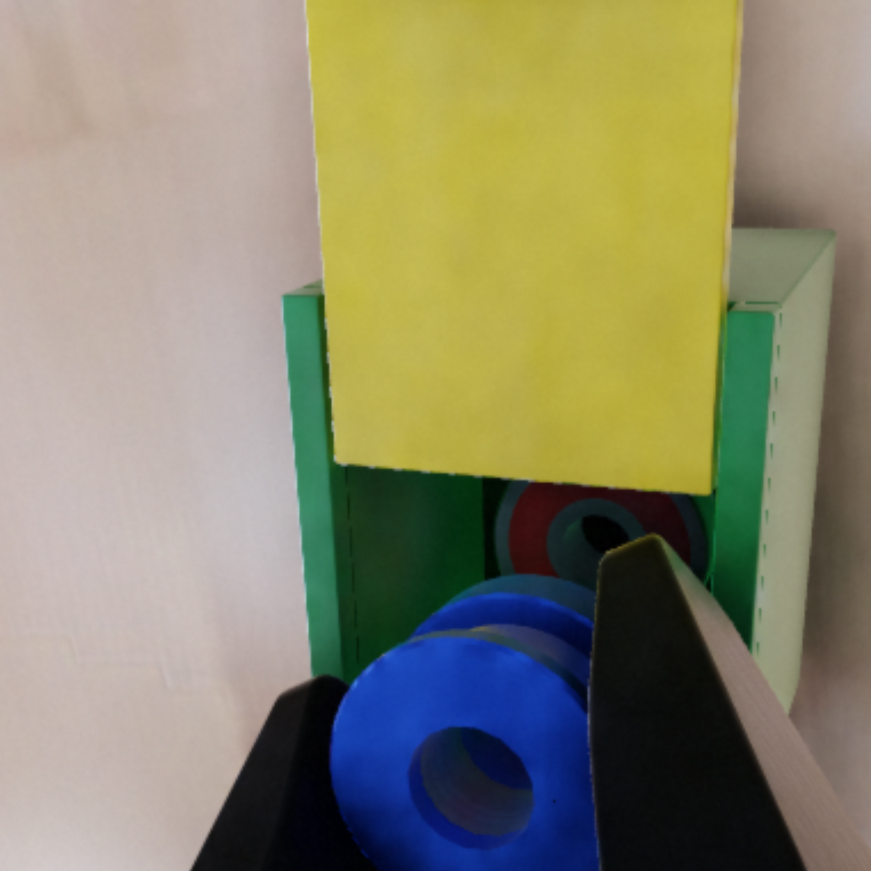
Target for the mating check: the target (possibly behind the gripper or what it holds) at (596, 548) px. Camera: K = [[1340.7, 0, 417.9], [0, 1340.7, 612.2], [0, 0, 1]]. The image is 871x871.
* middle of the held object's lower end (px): (540, 706)
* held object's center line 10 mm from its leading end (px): (492, 763)
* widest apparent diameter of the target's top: 224 px
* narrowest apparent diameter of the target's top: 201 px
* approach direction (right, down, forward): [0.37, -0.39, 0.84]
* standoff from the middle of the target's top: 22.8 mm
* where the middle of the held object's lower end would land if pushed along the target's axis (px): (618, 588)
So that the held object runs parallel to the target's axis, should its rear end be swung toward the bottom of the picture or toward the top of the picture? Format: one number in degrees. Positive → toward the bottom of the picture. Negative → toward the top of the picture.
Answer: 5
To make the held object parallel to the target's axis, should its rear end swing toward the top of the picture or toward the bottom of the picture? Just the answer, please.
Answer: down
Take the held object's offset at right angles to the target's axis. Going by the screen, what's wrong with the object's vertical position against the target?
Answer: It's low
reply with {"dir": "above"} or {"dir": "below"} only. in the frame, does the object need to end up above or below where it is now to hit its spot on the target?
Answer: {"dir": "above"}
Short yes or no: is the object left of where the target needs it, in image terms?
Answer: No
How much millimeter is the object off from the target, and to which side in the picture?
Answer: 2.1 mm to the right
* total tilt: 5°
